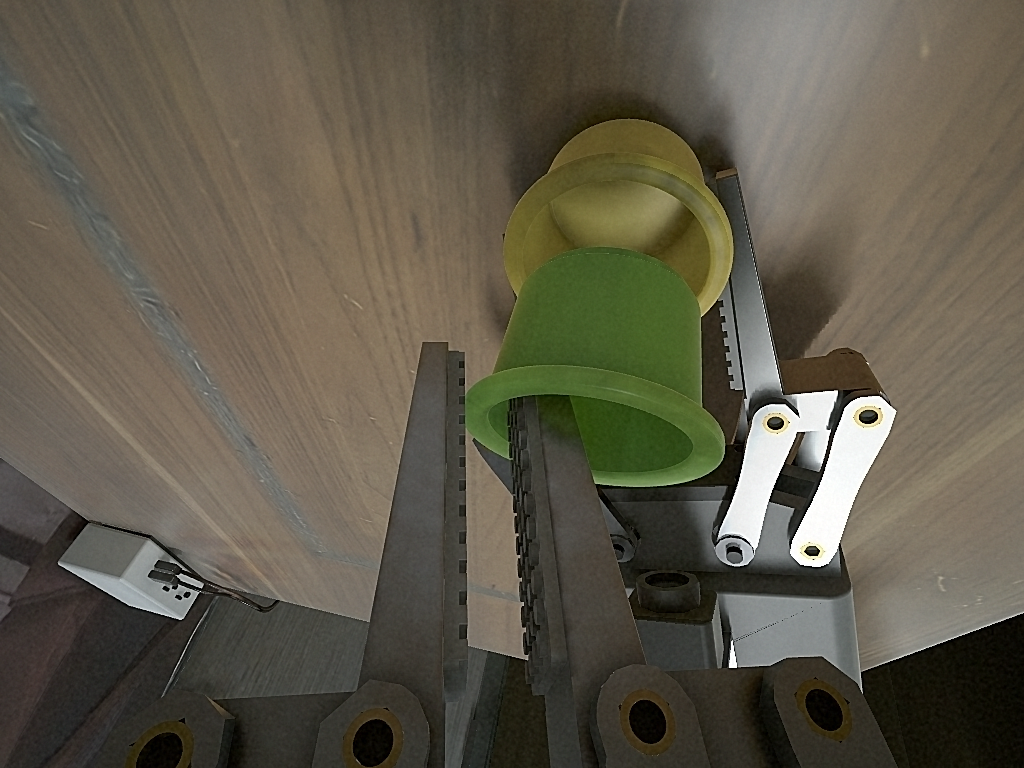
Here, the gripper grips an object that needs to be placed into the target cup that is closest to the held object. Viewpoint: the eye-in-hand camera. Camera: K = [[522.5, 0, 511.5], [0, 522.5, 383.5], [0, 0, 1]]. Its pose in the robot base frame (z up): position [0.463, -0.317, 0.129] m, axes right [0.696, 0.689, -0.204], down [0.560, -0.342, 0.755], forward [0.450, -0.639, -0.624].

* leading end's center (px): [607, 302]
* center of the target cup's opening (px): [611, 268]
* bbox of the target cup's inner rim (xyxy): [520, 181, 710, 335]
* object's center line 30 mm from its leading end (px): [588, 424]
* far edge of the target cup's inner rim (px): [602, 335]
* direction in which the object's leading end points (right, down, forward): [0.21, -0.88, 0.44]
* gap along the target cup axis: 14.7 mm
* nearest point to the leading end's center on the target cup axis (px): [606, 308]
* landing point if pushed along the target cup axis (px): [613, 262]
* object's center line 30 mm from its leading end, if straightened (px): [593, 407]
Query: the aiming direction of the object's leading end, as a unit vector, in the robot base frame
[-0.15, 0.16, -0.97]
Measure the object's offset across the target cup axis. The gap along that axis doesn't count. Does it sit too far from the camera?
No.
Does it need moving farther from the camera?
Yes.
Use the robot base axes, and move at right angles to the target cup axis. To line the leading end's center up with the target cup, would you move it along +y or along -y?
-y
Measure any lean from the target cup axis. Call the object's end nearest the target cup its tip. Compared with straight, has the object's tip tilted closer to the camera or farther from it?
Closer to the camera.
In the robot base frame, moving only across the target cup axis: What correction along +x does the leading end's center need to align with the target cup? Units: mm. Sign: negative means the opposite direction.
1.3
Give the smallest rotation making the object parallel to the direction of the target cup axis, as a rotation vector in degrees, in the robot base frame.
[-9, -9, 0]
